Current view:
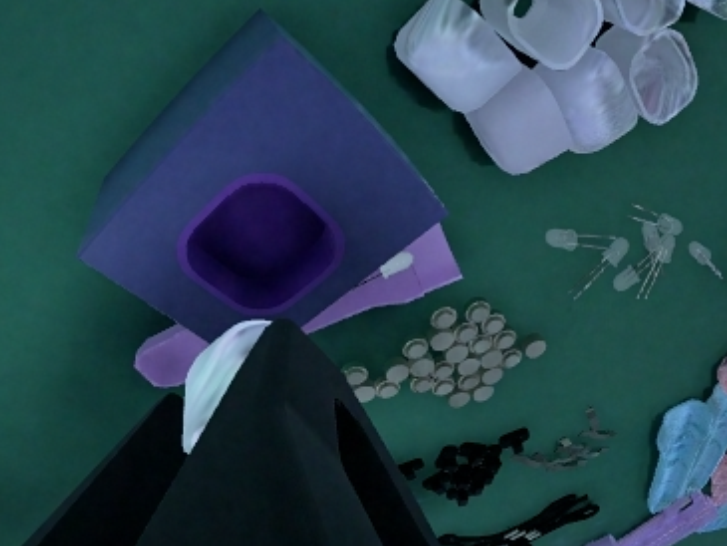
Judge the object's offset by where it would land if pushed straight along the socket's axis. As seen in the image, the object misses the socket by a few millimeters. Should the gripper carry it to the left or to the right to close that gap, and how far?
To the right, 3.3 mm
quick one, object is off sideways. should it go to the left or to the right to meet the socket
to the right
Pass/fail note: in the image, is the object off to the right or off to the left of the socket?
Off to the left
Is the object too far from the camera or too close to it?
Too far from the camera, by 9.9 mm.
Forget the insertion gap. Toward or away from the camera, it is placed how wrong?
Too far away from the camera
